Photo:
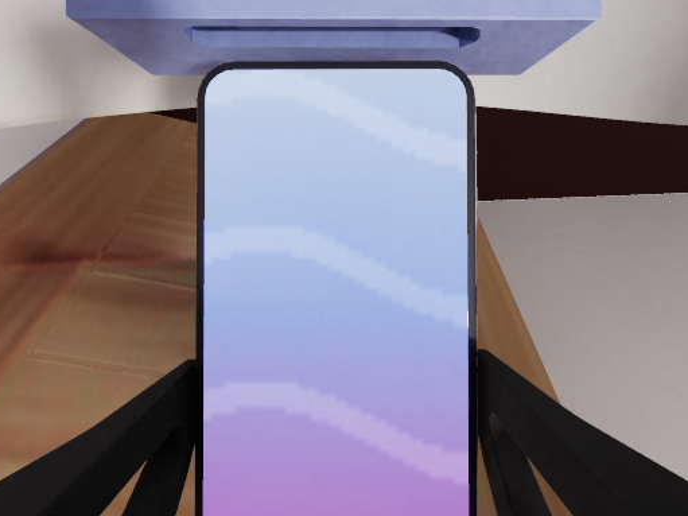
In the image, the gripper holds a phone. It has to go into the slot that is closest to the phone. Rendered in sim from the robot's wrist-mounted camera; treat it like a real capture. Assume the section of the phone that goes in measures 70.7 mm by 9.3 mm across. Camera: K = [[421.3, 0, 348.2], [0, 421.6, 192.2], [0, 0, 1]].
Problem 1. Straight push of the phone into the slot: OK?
Yes. It's lined up and straight, so push it straight in.
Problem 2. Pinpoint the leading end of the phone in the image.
(337, 62)
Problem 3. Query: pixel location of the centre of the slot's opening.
(334, 37)
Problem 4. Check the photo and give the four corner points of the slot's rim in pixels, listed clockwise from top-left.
(178, 26), (486, 27), (469, 47), (197, 47)
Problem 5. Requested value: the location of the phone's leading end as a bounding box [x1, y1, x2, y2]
[218, 57, 453, 67]
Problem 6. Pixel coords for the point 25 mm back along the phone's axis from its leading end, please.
(336, 160)
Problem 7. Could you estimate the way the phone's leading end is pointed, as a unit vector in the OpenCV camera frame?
[0.00, -1.00, 0.02]
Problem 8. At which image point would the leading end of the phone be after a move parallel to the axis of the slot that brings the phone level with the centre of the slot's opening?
(337, 35)
